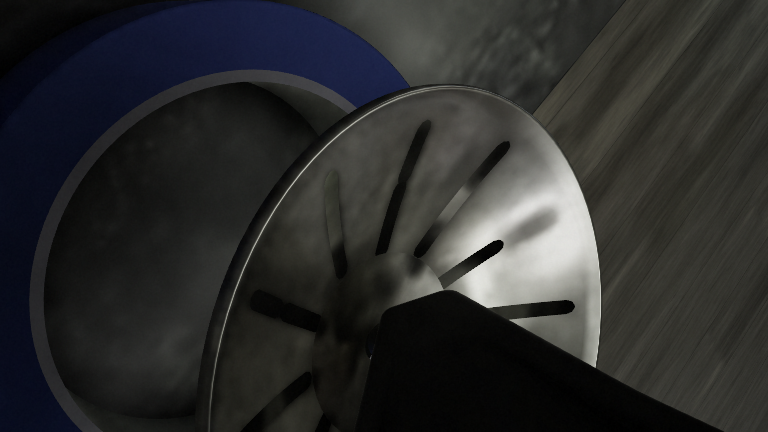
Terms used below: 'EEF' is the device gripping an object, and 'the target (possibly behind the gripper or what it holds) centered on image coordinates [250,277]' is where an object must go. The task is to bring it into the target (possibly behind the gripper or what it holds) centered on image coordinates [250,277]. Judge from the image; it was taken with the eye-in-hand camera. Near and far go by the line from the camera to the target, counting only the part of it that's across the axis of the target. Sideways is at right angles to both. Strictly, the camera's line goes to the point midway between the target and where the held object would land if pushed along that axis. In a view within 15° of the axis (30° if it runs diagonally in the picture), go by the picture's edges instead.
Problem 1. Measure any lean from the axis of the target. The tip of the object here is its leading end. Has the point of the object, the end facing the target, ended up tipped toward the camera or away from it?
Toward the camera
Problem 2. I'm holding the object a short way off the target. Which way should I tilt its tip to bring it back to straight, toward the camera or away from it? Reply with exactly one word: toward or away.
away
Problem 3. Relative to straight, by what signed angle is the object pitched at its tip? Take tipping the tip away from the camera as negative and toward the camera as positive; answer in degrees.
+2°
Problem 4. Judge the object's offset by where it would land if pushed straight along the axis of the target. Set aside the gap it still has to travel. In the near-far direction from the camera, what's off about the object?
It's too far from the camera.
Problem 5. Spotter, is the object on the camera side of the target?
No
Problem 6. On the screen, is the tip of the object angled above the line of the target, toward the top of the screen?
No
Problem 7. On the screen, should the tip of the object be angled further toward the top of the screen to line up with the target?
Yes
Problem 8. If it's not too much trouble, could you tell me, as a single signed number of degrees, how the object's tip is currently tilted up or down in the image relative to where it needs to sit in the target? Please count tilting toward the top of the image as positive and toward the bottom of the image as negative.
-7°
